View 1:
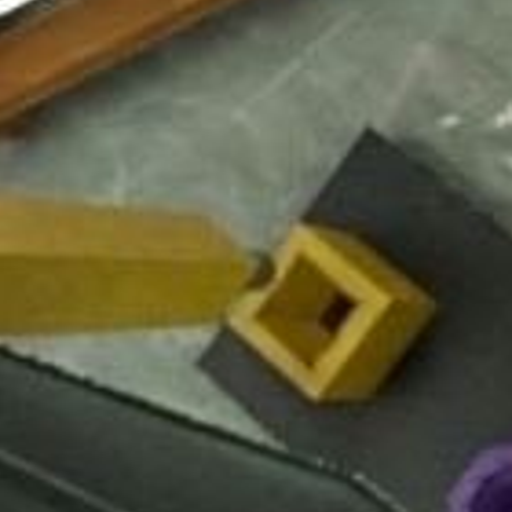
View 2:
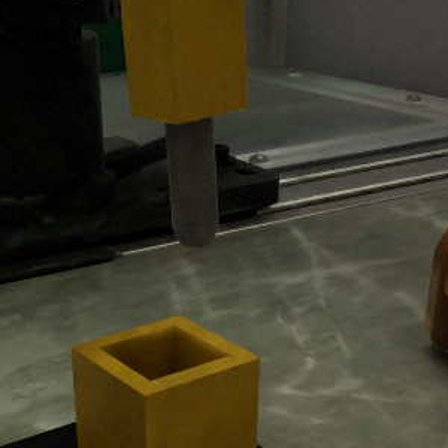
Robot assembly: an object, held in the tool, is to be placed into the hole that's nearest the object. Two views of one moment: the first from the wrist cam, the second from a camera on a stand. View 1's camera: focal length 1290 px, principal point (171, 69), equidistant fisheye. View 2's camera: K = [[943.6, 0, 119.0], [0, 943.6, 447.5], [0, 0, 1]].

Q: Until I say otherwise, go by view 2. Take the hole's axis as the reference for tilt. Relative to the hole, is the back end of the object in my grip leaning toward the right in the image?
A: No

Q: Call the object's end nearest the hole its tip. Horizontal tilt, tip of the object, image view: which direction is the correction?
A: Left

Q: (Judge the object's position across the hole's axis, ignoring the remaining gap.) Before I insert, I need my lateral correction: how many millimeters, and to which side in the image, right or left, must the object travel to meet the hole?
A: 6 mm, left

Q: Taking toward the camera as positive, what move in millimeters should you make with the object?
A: -2 mm
